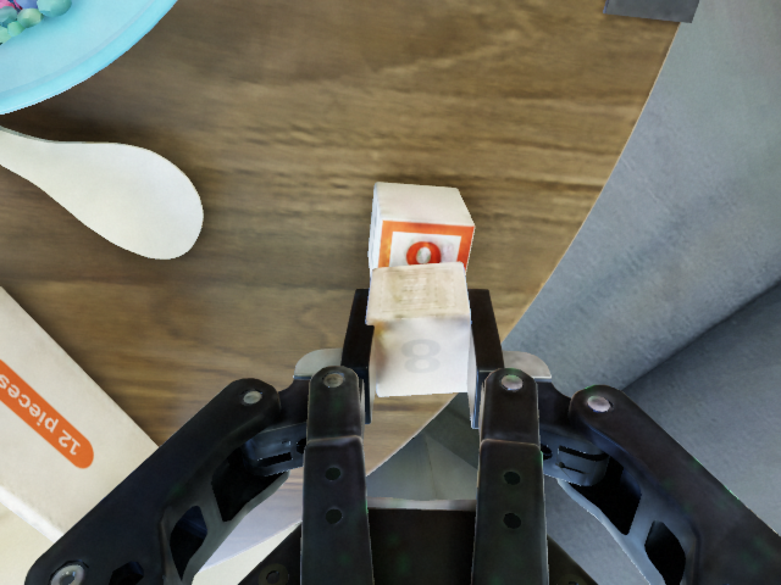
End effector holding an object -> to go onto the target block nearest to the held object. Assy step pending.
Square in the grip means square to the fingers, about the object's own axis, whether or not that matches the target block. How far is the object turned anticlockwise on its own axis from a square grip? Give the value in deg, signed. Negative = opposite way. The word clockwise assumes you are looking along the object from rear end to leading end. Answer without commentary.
5

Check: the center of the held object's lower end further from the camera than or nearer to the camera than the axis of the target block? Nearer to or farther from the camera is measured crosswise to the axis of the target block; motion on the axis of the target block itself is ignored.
Further

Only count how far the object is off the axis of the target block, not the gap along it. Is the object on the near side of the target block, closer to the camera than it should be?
No

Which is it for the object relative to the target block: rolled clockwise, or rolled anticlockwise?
Anticlockwise

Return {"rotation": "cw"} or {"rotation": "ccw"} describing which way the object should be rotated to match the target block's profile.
{"rotation": "cw"}

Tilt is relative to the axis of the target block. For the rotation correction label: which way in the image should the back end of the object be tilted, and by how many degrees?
Right, 6°

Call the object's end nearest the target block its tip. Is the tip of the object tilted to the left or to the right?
The tip is tilted to the right.

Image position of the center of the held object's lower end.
(420, 301)

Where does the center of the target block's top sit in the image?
(422, 264)

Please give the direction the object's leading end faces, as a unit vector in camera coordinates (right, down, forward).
[0.03, -0.55, 0.83]

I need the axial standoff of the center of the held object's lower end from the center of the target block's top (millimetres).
3.3 mm

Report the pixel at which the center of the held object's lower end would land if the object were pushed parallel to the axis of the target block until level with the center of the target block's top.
(419, 295)
